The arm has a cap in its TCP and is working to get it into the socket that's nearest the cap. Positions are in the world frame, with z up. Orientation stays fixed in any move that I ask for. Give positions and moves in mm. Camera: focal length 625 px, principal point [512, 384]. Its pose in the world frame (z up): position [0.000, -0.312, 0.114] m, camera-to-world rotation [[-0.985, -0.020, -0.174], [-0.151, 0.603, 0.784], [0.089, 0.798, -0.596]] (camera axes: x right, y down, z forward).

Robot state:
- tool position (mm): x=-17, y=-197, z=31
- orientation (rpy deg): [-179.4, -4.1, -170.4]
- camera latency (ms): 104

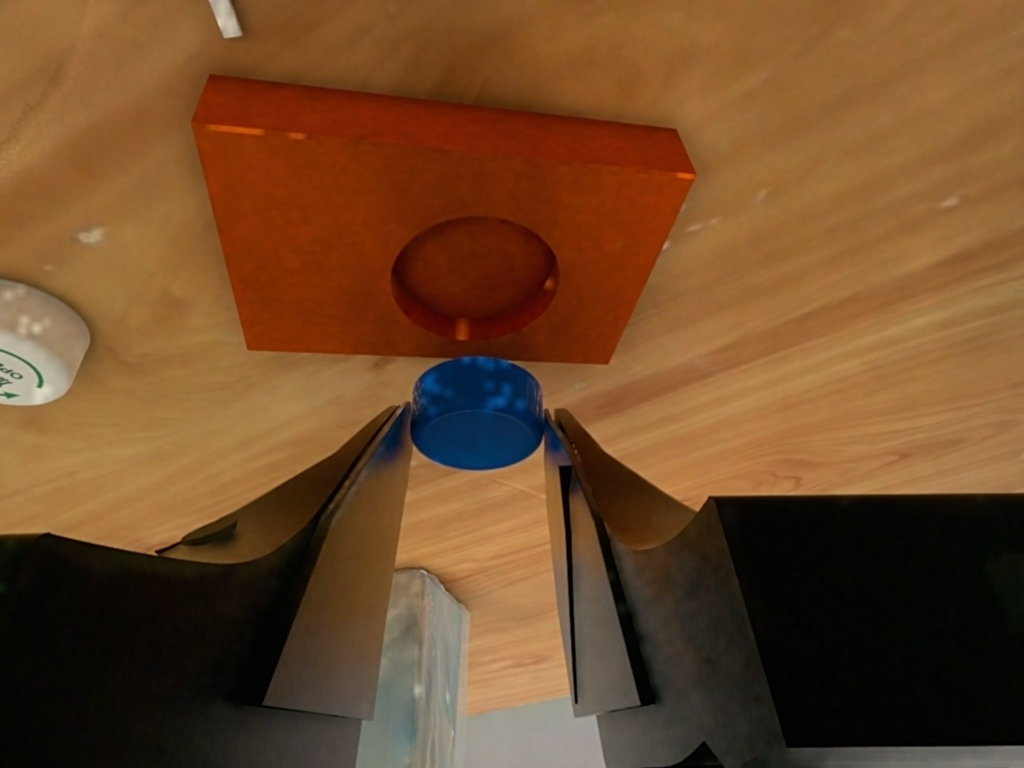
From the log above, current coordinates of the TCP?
x=-17, y=-197, z=31

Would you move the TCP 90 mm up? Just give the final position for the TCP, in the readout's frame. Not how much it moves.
x=-17, y=-197, z=121
